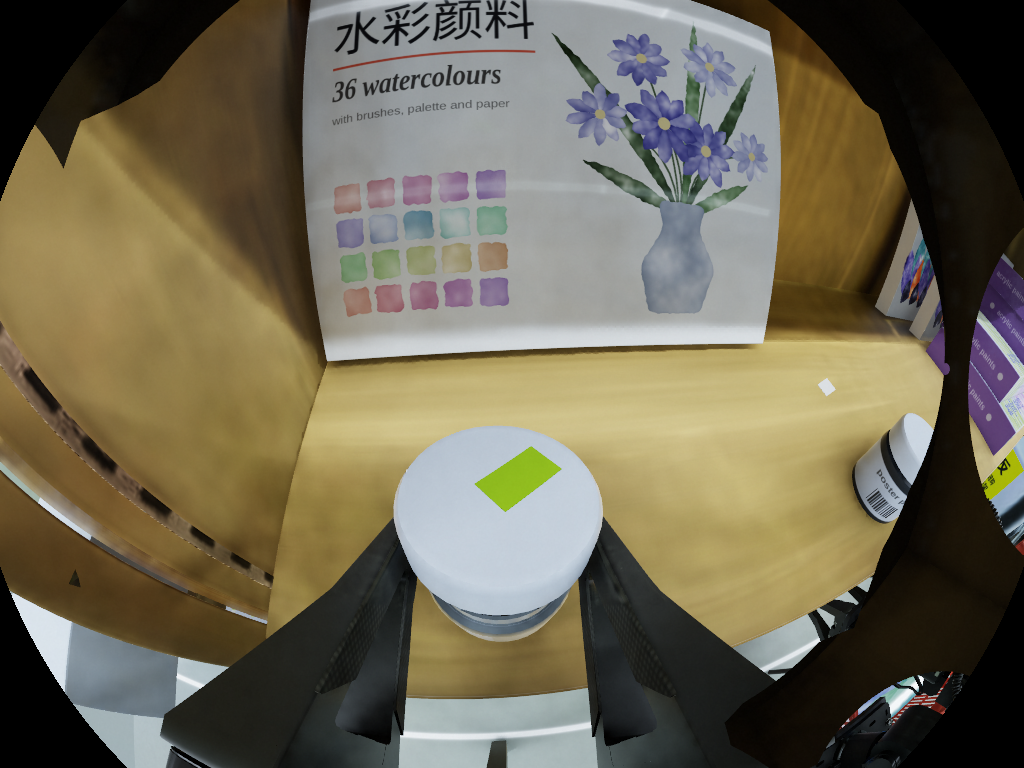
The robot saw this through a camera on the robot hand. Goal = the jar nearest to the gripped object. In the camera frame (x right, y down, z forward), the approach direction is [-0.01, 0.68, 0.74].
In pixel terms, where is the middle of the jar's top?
[498, 550]
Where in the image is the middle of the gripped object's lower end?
[498, 527]
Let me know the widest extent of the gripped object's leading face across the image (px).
188
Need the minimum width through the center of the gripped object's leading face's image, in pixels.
158
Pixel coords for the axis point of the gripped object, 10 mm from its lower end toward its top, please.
[498, 504]
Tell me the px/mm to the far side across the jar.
3.3
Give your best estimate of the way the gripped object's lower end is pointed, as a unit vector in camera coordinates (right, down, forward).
[-0.03, 0.81, 0.59]
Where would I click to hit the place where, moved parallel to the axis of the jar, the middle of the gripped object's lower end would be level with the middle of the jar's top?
[499, 547]
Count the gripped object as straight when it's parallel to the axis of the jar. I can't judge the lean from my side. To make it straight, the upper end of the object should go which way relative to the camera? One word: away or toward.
toward
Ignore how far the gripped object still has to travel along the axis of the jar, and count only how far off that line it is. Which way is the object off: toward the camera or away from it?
Away from the camera, 1 mm.
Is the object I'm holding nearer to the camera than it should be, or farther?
It's farther than it should be.
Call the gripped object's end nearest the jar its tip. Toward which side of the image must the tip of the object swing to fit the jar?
Right
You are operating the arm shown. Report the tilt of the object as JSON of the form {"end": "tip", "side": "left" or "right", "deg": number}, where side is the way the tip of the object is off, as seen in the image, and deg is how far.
{"end": "tip", "side": "left", "deg": 2.0}
